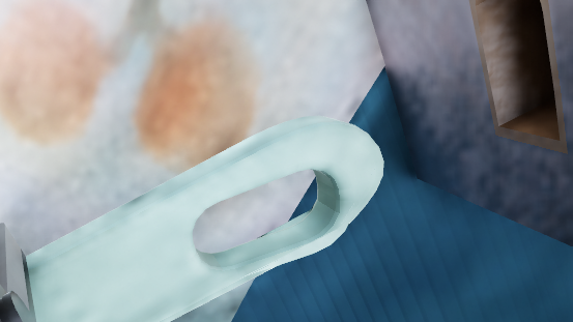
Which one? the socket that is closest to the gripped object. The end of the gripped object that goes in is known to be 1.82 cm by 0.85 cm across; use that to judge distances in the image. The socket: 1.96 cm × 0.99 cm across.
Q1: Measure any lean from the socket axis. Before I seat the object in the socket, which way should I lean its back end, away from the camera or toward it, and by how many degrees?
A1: Away from the camera, by 3 degrees.

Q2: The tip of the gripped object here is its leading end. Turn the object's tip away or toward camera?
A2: toward

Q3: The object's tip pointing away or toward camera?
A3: away
